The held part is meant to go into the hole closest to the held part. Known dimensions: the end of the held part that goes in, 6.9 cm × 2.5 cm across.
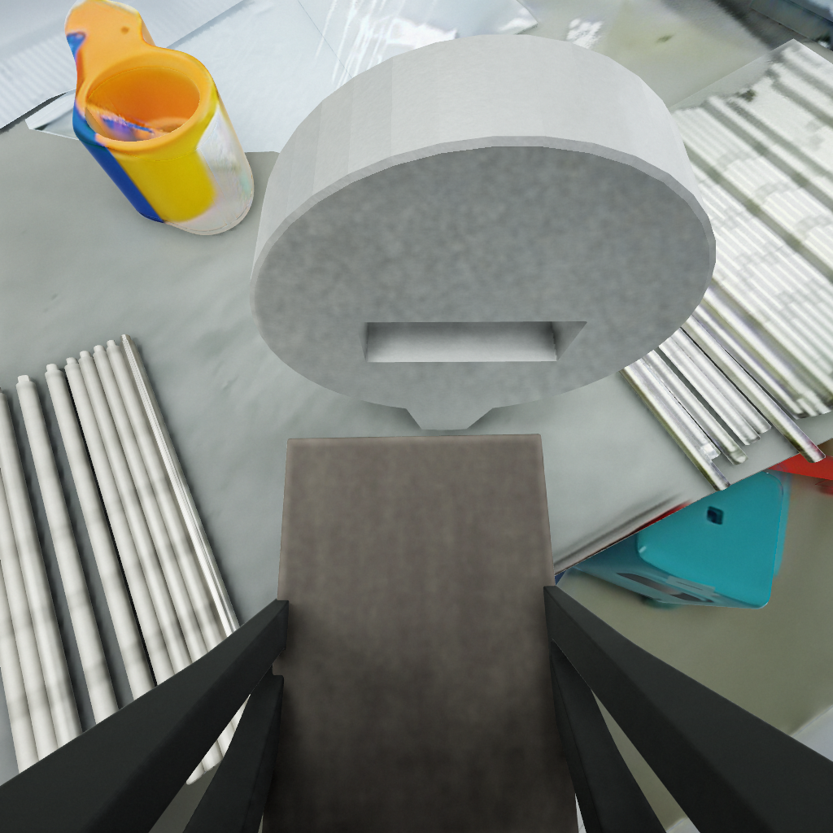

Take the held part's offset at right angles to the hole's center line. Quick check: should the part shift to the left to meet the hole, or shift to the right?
It should shift to the right.
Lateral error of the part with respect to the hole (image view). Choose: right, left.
Left
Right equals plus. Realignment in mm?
17.4 mm
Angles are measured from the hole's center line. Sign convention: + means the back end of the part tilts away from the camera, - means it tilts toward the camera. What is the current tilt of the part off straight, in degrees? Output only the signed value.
+6
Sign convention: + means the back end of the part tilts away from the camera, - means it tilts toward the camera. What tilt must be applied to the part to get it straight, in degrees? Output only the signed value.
-6
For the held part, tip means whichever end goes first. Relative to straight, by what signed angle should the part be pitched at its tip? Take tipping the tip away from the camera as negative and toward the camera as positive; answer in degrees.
-6°
